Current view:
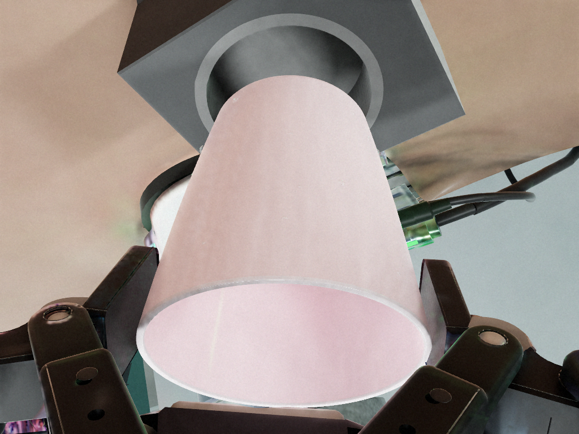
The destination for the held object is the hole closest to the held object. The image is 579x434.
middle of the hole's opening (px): (289, 100)
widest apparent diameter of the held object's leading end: 150 px
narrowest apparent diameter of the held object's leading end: 111 px
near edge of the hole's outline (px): (285, 25)
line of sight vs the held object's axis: 43°
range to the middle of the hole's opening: 22.0 cm
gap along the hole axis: 25 mm
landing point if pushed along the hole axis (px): (289, 91)
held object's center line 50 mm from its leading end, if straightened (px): (296, 245)
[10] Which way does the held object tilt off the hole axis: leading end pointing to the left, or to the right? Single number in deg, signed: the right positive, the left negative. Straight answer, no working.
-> +3
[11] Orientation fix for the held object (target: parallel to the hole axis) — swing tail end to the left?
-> no
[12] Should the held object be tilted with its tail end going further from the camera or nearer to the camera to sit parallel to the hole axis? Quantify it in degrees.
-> nearer, 2°
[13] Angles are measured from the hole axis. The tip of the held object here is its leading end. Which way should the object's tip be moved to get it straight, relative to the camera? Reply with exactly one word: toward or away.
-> away
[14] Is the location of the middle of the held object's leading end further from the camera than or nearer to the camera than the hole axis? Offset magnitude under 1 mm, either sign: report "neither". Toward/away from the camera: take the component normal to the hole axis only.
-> nearer
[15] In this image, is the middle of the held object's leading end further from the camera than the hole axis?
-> no
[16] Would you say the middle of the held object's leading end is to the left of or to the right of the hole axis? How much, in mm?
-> 0 mm
